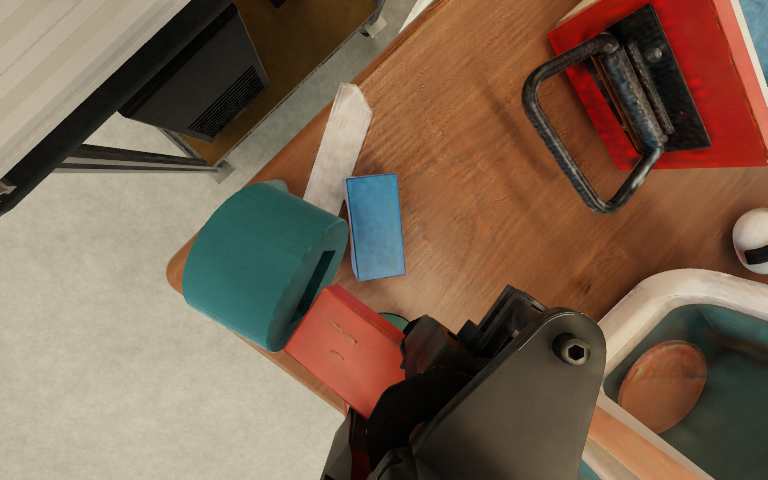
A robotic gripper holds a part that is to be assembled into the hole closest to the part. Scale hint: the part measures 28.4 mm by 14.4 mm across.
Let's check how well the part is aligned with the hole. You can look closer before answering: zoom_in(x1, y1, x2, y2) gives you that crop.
zoom_in(210, 180, 470, 440)
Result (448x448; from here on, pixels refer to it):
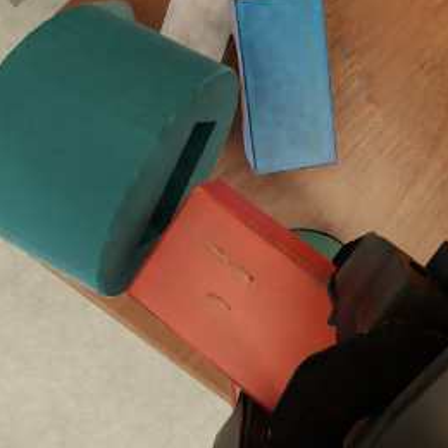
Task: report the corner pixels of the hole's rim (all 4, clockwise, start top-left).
[195, 122], [217, 120], [164, 232], [135, 249]
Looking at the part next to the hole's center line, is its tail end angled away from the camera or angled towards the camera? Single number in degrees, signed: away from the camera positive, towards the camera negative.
-2
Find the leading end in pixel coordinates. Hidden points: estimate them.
[173, 232]
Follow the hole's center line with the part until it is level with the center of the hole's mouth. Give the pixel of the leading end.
[152, 220]
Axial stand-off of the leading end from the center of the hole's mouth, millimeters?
5.4 mm
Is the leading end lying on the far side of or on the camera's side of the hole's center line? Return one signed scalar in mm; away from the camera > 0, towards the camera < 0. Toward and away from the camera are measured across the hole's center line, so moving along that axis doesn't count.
-3.5
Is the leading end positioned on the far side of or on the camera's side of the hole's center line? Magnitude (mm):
camera's side, 3.5 mm
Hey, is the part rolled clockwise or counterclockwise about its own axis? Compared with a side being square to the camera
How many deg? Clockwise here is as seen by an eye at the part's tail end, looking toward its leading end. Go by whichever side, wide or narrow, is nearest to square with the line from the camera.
counterclockwise, 22°
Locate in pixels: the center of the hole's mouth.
[179, 181]
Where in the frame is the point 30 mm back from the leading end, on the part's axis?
[282, 318]
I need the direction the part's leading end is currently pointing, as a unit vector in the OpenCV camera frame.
[-0.81, -0.55, 0.20]
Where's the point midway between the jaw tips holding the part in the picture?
[325, 337]
